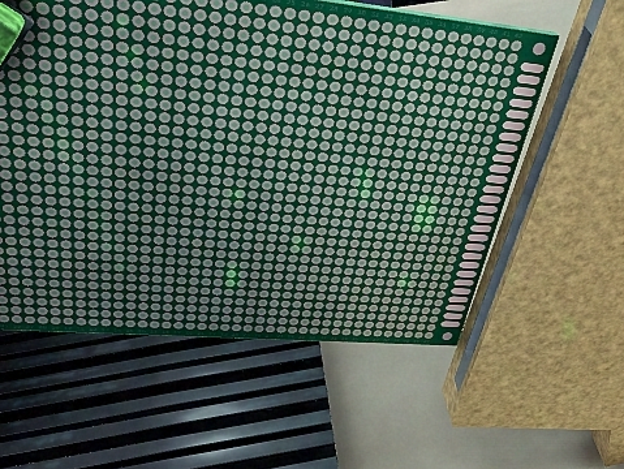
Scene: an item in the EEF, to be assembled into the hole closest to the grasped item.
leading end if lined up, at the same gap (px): [513, 215]
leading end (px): [501, 208]
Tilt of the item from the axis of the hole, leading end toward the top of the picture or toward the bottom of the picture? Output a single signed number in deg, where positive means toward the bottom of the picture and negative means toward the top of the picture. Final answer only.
-1
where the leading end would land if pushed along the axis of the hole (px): [506, 209]
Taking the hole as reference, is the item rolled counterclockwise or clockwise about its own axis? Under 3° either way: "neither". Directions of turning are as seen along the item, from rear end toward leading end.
neither
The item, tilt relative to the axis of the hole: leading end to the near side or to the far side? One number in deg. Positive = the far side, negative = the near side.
0
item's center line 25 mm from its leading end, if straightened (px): [391, 197]
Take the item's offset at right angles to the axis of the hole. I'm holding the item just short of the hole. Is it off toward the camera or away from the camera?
It's off away from the camera.
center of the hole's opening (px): [519, 215]
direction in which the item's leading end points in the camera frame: [0.96, 0.04, 0.29]
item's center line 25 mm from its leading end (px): [391, 199]
